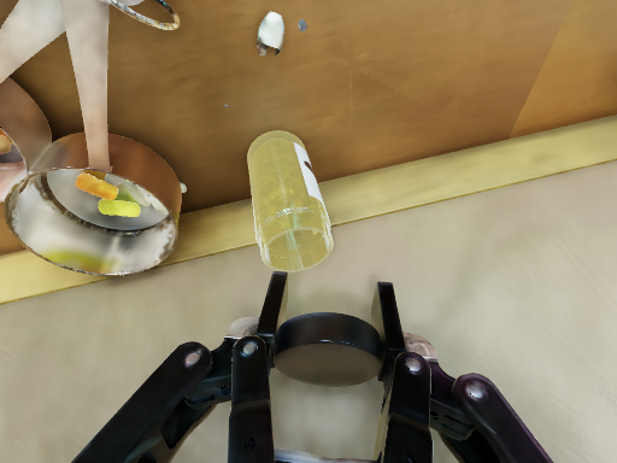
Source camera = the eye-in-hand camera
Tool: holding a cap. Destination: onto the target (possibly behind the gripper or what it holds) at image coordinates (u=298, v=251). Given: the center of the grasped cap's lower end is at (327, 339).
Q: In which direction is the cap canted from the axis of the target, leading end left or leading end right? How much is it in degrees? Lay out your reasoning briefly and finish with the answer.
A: Leading end at (327, 339)
10 mm back along its center line: (327, 362)
If it were straight, that would be at (333, 363)
The difference has a component of 5.9 px left
At about 2.46 px/mm, that's 5.9 / 2.46 = 2.4 mm
Its back end leans asin(2.4 / 10) = 14° that way, so its leading end points right
=> 14 degrees right
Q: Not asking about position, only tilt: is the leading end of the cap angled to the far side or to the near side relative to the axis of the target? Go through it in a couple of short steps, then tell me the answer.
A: If it were straight, the cap would be seen about 71° from end-on
It's seen about 64° from end-on
Its back end leans 71 - 64 = 7° to the near side, so its leading end points to the far side
=> far side
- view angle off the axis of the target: 54 degrees
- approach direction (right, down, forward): [-0.20, -0.75, 0.63]
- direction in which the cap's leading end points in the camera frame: [0.06, -0.69, 0.72]
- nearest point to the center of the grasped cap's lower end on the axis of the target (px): (317, 339)
